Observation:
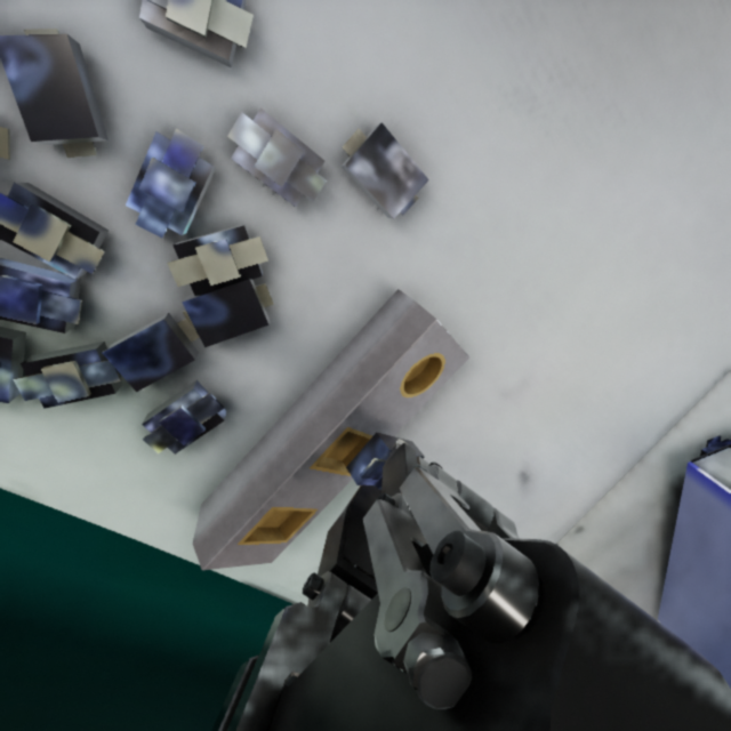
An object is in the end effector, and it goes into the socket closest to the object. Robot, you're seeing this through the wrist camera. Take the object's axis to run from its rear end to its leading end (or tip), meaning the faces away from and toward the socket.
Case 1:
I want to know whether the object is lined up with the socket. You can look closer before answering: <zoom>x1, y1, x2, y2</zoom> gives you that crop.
<zoom>270, 320, 460, 510</zoom>
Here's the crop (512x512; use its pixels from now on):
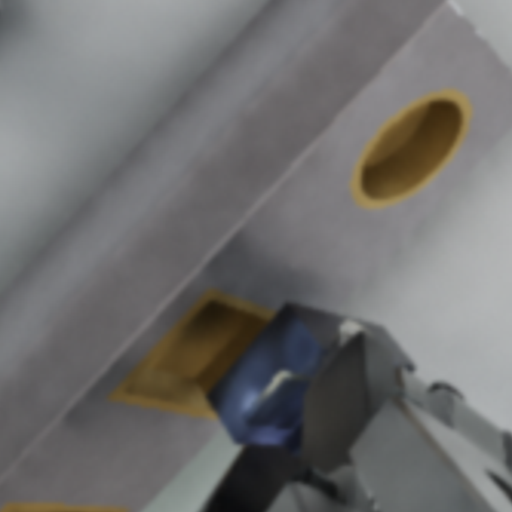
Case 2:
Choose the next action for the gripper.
Swing the object's rear end 2° right and 3° farther from the camera, pivoting on its leading end. Roll it 7° clockwise, as seen from its rear end. Move the object 10.4 mm left and 5.5 mm farther from the camera. Then slide it straight in.
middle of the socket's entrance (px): (213, 359)
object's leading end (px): (298, 359)
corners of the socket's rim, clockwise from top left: (210, 299), (295, 329), (216, 411), (122, 392)
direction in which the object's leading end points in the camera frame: [-0.50, -0.60, 0.63]
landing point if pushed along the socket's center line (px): (256, 305)
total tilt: 4°
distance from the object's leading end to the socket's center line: 11.8 mm
